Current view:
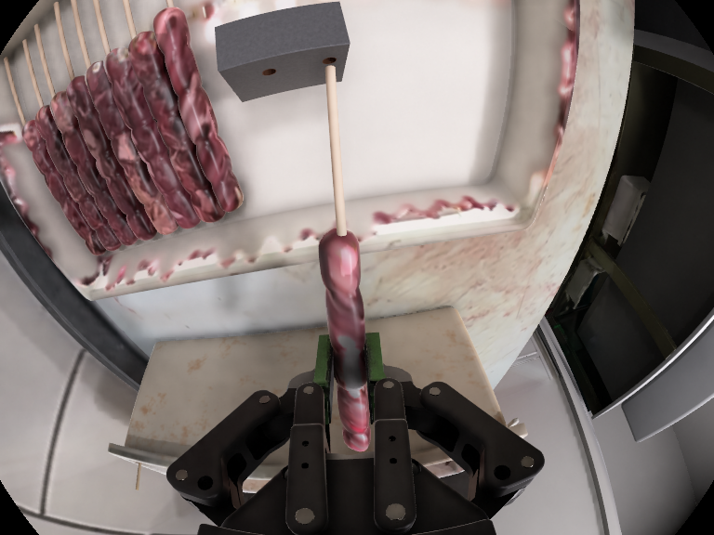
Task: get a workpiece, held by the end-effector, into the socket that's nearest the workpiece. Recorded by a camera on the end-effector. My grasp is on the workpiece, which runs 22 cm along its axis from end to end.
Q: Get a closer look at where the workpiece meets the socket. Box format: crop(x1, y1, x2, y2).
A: crop(280, 40, 380, 140)
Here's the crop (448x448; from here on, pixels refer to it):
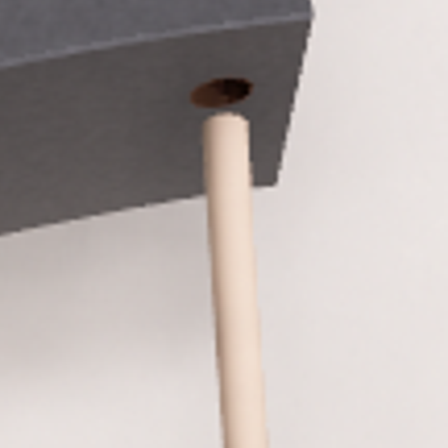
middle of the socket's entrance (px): (221, 92)
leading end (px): (223, 119)
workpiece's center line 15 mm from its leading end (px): (233, 266)
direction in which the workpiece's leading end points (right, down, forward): [-0.06, -0.94, -0.33]
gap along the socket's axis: 3.1 mm
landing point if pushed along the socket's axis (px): (218, 92)
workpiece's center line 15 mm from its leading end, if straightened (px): (253, 258)

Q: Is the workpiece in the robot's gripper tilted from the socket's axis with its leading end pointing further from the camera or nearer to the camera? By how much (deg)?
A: nearer, 5 deg

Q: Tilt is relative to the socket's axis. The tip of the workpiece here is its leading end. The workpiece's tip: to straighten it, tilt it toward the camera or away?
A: Away, by 5°.

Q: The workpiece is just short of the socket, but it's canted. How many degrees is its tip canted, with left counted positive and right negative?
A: -7°

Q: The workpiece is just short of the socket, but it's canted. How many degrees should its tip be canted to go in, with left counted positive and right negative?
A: +7°
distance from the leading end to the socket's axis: 0.3 mm
